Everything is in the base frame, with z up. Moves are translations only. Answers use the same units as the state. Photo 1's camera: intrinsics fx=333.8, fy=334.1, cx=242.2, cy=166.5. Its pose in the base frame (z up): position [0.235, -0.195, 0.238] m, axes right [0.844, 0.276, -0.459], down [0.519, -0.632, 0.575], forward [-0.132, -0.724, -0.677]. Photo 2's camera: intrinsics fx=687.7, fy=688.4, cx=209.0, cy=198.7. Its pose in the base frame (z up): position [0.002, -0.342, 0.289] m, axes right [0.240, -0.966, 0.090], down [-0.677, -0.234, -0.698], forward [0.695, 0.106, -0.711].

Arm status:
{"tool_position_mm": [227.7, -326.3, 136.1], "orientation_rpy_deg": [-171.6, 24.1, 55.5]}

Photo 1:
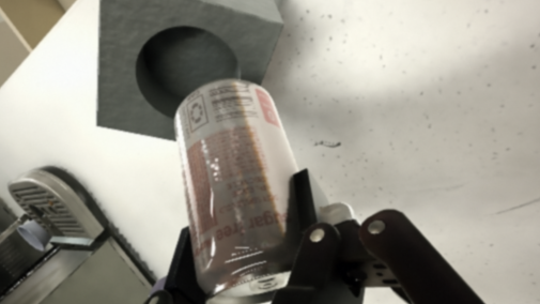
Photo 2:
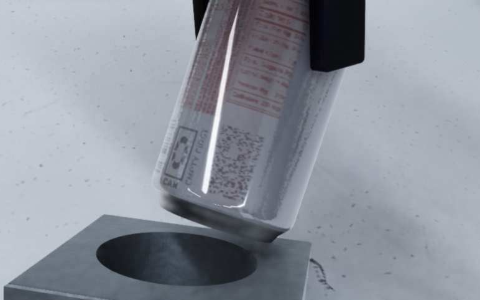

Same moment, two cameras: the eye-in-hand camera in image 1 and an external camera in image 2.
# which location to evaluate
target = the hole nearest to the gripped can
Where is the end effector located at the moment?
[227.7, -326.3, 136.1]
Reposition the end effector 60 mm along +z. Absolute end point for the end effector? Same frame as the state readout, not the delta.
[227.7, -326.3, 196.1]
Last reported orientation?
[-171.6, 24.1, 55.5]
